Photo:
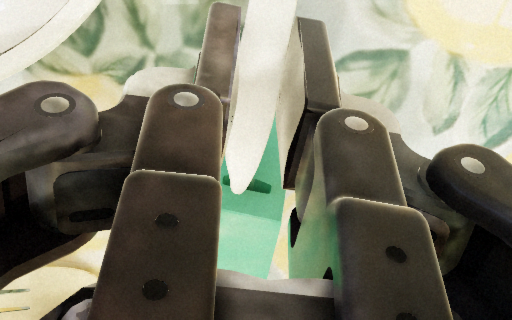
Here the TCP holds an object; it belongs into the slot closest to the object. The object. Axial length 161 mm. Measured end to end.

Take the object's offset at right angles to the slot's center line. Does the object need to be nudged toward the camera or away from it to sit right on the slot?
Away from it

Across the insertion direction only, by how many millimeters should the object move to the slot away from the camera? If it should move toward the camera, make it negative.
+7.6 mm

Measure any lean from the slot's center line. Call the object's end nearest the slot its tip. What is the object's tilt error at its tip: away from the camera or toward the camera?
The tip is off by 6.8° toward the camera.

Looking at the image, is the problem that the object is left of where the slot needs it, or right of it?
It's left of it.

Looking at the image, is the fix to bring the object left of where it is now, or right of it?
The fix is to bring it right.
